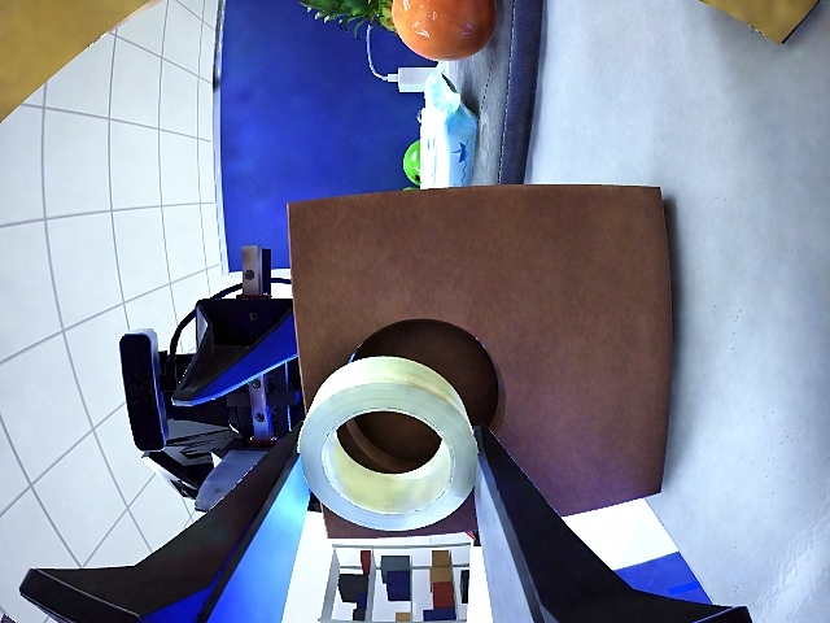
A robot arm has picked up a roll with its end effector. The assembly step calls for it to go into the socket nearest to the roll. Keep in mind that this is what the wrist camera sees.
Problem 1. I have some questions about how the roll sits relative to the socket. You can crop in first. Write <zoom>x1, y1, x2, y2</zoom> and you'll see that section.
<zoom>250, 223, 650, 623</zoom>
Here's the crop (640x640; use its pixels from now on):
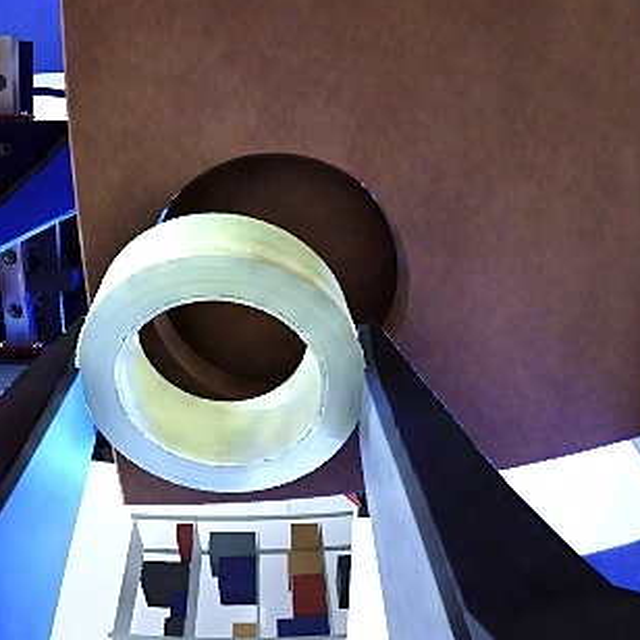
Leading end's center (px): (222, 331)
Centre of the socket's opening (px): (278, 287)
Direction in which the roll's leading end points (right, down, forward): [-0.02, -0.23, 0.97]
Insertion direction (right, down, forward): [0.00, -0.05, 1.00]
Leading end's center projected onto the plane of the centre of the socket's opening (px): (223, 323)
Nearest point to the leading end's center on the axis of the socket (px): (278, 293)
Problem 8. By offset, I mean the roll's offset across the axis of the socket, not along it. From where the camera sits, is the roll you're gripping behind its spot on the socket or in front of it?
Behind
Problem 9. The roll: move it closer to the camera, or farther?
Closer
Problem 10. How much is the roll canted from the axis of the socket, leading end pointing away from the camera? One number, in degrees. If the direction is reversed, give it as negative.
-10
